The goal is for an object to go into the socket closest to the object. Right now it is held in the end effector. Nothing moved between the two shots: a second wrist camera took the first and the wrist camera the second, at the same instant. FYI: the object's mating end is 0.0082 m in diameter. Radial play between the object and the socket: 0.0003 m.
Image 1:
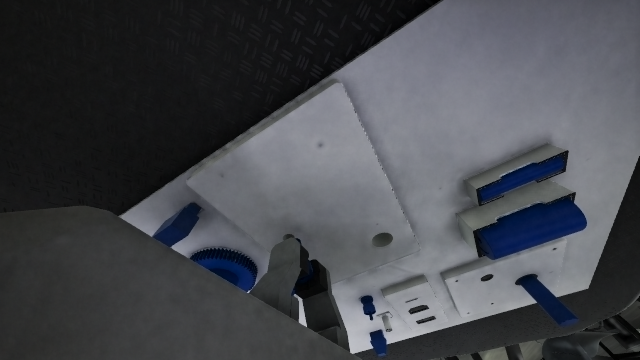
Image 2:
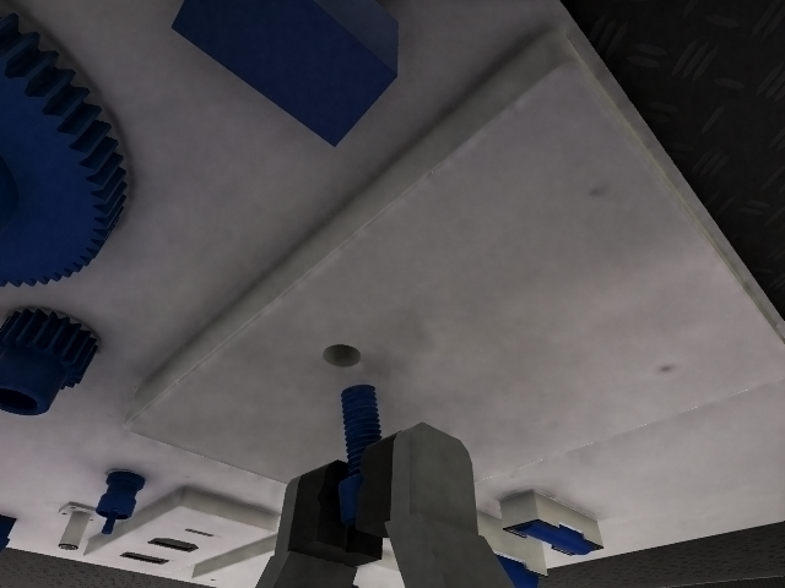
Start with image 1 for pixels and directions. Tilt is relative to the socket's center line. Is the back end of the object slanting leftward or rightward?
It slants rightward.
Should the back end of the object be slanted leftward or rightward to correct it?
It should be slanted leftward.
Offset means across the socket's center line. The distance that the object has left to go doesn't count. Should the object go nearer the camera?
No
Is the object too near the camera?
Yes
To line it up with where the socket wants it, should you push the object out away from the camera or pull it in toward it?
Push out
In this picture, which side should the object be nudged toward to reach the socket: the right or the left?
It should be nudged toward the left.
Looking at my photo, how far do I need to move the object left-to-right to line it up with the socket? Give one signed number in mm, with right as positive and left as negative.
-4.8 mm
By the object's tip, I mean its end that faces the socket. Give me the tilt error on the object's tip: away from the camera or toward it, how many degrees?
Away from the camera, 8°
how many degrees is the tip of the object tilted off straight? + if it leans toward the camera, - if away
-8°
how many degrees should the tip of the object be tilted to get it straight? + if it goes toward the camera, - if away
+8°
